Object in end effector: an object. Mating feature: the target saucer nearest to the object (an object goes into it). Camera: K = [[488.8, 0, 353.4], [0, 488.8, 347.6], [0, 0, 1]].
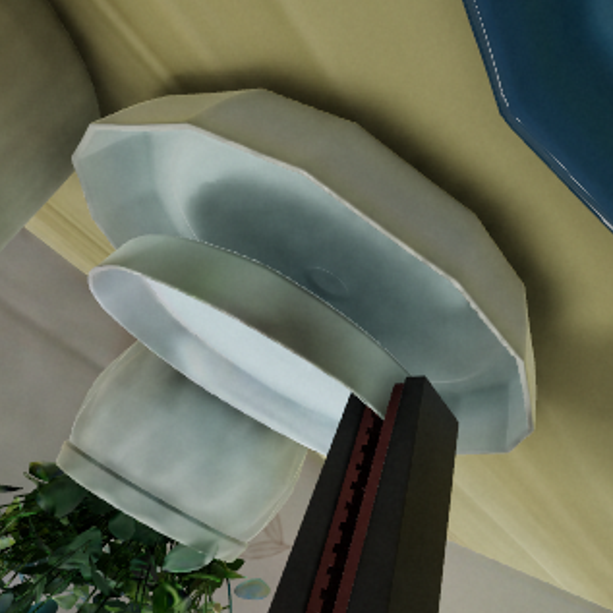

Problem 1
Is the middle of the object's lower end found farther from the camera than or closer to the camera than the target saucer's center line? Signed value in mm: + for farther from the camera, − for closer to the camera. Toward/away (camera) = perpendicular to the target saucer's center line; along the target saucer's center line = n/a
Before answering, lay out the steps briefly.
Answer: Leading end at (283, 346), target saucer at (294, 332)
Gap along the axis ≈ 1.6 mm
Pushed straight in, it lands at (286, 342)
Its miss has a component of 12.5 px farther from the camera
Scale that way ≈ 1.05 px/mm
Offset = 12.5 / 1.05 = 11.9 mm
So: 11.9
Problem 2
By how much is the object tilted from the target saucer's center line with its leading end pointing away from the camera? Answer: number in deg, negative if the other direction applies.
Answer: 0
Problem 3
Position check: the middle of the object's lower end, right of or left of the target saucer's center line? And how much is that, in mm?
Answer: 0.5 mm left
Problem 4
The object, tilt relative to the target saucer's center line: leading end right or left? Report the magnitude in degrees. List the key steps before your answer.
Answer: Leading end at (283, 346)
10 mm back along its center line: (267, 373)
If it were straight, that would be at (266, 372)
The difference has a component of 0.6 px right
At about 3.32 px/mm, that's 0.6 / 3.32 = 0.2 mm
Its rear end leans asin(0.2 / 10) = 1° that way, so its leading end points left
So: 1° left
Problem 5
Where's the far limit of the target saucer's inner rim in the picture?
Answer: (265, 377)
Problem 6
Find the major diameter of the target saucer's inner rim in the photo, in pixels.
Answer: 524
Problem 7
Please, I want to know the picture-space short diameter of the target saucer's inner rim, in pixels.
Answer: 185
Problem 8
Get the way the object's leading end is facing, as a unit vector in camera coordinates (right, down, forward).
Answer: [0.46, -0.81, 0.35]
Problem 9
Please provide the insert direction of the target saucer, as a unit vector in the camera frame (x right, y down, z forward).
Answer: [0.47, -0.80, 0.36]
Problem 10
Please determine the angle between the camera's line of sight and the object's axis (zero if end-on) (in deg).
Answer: 73
